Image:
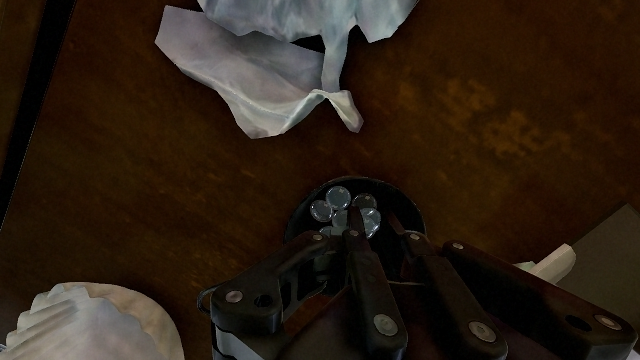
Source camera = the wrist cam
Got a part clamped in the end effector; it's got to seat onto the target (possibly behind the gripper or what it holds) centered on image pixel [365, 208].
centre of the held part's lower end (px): (367, 218)
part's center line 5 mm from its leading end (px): (368, 222)
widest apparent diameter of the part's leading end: 26 px
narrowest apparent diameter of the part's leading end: 22 px
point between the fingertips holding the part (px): (367, 220)
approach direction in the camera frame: [0.06, -0.28, 0.96]
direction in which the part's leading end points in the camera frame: [0.04, -0.37, 0.93]
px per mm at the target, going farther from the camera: 1.3
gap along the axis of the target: 12.1 mm
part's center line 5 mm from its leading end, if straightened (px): (368, 221)
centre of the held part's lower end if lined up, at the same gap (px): (367, 214)
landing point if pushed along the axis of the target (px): (365, 211)

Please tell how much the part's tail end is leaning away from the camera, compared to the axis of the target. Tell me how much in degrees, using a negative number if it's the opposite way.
5.2

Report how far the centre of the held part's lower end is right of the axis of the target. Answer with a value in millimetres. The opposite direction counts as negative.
-0.7

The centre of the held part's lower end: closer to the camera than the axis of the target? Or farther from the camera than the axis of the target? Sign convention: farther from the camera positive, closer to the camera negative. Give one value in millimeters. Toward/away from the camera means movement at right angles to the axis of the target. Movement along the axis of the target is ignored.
2.4

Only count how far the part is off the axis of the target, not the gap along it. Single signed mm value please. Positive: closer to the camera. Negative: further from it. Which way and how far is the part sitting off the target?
-2.4
